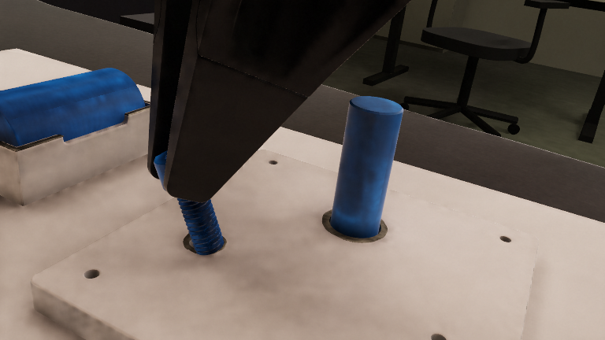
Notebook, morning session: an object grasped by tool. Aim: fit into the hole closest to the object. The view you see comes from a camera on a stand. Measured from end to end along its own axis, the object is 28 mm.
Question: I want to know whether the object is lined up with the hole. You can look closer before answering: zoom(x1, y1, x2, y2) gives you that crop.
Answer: zoom(140, 180, 290, 330)
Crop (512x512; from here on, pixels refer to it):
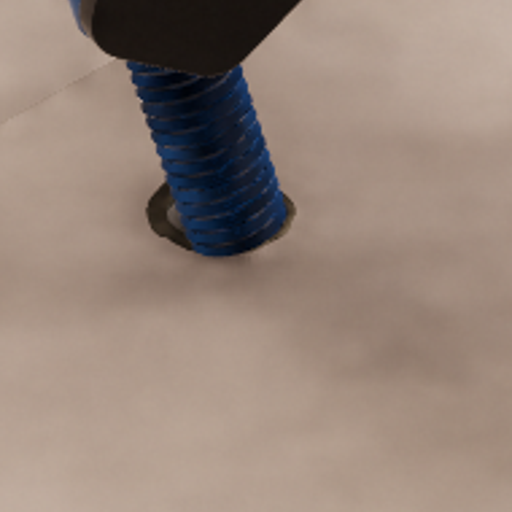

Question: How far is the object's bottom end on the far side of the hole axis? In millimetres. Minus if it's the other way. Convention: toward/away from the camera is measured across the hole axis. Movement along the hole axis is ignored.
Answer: -8.5

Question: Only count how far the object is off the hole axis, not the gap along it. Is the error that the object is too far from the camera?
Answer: No

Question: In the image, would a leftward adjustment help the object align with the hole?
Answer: Yes

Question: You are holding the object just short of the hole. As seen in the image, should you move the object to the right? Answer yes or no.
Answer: No
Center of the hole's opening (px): [221, 210]
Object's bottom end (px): [238, 227]
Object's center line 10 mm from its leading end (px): [201, 119]
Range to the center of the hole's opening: 15.2 cm
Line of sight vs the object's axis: 61°
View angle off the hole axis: 56°
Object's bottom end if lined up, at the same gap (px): [222, 169]
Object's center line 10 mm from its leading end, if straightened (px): [243, 119]
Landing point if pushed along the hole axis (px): [236, 269]
